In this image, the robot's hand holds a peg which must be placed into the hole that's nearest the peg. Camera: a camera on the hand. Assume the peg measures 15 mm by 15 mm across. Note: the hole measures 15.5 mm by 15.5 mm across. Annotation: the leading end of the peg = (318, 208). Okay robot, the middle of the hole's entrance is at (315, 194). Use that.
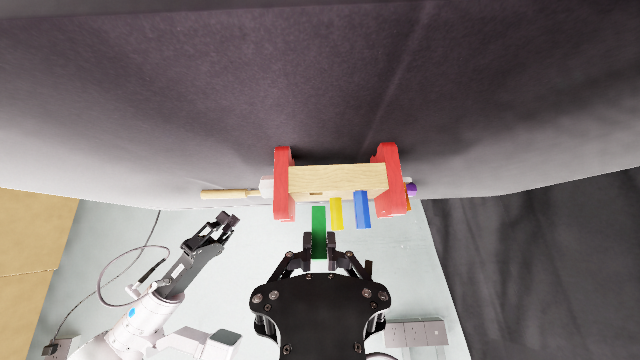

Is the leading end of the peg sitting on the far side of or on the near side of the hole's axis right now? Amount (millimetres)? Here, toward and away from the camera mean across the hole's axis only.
Hard to tell from this view: somewhere between 15.0 mm to the near side and 8.0 mm to the far side. A closer look or another angle would help.

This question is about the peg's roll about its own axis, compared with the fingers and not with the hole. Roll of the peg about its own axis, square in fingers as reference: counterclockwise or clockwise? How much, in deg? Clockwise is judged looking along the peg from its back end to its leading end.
Hard to tell from this view: somewhere between 12 degrees clockwise and 22 degrees counterclockwise. I'd look again from closer, or from another side.

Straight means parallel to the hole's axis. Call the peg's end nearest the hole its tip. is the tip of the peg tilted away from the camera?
yes

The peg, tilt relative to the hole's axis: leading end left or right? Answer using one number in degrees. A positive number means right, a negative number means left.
+2

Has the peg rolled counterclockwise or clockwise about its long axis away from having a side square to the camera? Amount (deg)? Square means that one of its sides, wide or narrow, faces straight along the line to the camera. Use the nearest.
Can't tell exactly from this view: somewhere between 14 degrees clockwise and 21 degrees counterclockwise. A closer look or another angle would help.

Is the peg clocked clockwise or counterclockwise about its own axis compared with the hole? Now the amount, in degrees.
Can't tell exactly from this view: somewhere between 13 degrees clockwise and 22 degrees counterclockwise. A closer look or another angle would help.

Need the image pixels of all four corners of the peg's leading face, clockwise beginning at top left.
(311, 205), (325, 205), (325, 210), (312, 210)

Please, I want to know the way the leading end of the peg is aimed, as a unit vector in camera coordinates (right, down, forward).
[-0.02, -0.86, 0.51]

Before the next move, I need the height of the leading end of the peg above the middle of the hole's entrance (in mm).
15.9 mm

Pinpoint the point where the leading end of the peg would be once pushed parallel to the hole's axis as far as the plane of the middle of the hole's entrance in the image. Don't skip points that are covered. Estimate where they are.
(317, 193)

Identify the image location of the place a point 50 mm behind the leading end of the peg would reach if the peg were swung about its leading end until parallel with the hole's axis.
(320, 256)
